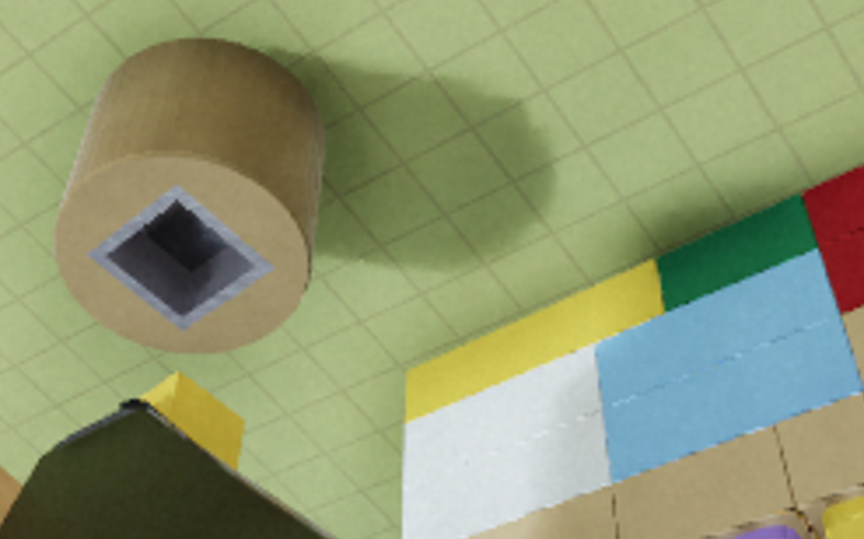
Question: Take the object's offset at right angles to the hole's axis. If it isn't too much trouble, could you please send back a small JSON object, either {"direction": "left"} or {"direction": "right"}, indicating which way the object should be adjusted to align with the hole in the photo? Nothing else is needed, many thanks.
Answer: {"direction": "left"}

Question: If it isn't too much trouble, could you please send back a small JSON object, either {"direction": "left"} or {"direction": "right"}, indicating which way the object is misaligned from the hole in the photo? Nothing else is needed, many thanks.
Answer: {"direction": "right"}

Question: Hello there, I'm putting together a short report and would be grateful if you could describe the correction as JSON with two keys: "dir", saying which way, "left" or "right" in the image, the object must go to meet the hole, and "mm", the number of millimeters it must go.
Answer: {"dir": "left", "mm": 3.1}

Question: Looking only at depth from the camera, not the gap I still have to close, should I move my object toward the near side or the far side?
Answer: Toward the near side.

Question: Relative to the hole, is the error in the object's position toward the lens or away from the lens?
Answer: Away from the lens

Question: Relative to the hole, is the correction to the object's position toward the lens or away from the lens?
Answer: Toward the lens
